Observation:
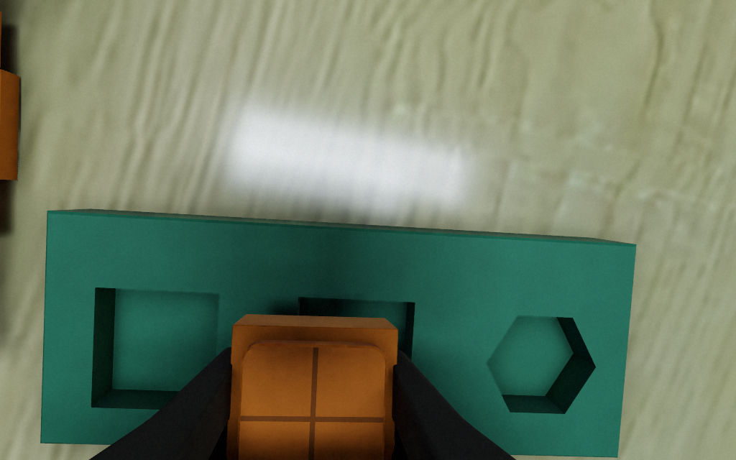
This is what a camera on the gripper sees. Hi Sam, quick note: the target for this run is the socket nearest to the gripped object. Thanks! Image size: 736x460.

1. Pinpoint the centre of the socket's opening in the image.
[353, 357]
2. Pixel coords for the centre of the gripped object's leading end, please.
[313, 387]
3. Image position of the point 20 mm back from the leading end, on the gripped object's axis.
[313, 412]
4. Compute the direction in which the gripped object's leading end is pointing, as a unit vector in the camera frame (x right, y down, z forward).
[-0.10, 0.05, 0.99]
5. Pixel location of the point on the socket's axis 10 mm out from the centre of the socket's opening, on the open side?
[355, 369]
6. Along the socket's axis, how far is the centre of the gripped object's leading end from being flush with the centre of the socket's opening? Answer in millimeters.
29.1 mm
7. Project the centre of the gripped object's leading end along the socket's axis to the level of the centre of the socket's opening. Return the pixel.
[316, 351]
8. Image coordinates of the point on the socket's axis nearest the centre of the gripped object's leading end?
[359, 395]
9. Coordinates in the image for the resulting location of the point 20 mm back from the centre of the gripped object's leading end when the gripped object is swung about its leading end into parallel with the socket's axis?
[310, 424]
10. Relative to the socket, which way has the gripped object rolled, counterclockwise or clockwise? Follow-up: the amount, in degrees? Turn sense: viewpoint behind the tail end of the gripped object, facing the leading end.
Counterclockwise, 1°
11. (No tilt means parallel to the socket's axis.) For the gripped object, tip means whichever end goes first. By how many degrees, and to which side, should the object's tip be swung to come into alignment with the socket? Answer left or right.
2 degrees, right
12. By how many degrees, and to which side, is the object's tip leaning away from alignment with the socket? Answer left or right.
2 degrees, left
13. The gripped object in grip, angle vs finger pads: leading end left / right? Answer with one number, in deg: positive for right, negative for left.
-1
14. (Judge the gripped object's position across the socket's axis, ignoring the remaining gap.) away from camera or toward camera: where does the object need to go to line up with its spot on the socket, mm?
away from camera, 2.6 mm
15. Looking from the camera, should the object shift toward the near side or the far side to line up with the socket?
Far side
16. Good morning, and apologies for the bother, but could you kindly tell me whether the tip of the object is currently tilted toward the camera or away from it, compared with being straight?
Away
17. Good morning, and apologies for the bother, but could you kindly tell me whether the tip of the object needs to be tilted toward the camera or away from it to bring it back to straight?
Toward
